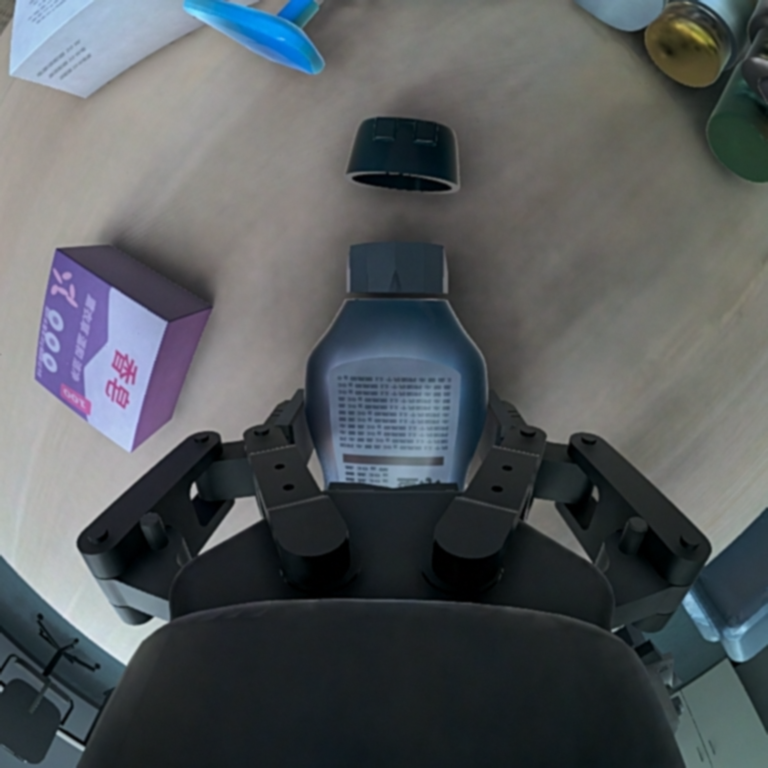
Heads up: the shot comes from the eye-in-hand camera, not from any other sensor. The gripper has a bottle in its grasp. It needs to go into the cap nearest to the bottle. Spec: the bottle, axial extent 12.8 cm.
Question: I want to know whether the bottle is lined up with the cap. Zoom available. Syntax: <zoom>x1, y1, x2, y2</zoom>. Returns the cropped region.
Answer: <zoom>160, 100, 620, 560</zoom>
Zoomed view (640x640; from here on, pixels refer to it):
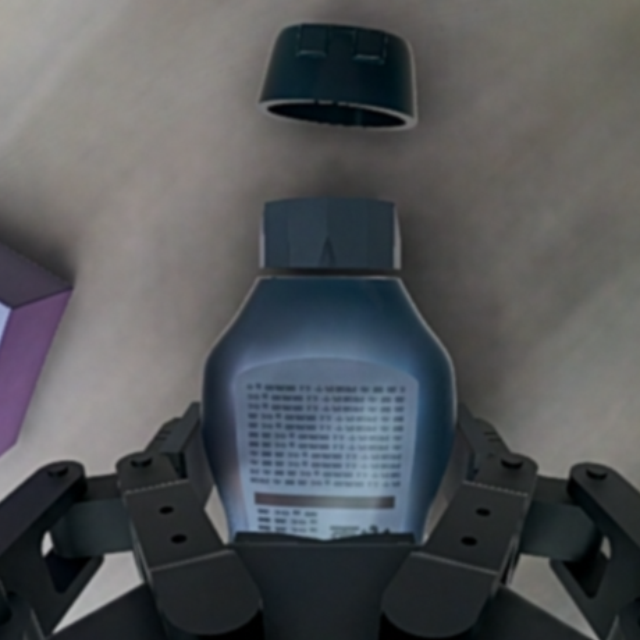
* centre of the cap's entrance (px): (336, 115)
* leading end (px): (329, 205)
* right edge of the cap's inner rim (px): (405, 124)
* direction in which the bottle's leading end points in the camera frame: [0.00, -0.97, -0.23]

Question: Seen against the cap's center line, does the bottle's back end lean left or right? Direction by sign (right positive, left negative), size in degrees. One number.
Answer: 5.4

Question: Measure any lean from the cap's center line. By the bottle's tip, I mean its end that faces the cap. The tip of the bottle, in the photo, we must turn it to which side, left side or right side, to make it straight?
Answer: right

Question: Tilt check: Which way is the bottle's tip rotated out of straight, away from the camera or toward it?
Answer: The tip is rotated 7.7° away from the camera.

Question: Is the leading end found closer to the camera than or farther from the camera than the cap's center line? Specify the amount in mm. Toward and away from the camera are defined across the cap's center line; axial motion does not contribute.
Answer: Can't tell exactly from this view: probably between 3.0 mm closer and 7.0 mm farther. I'd look again from closer, or from another side.
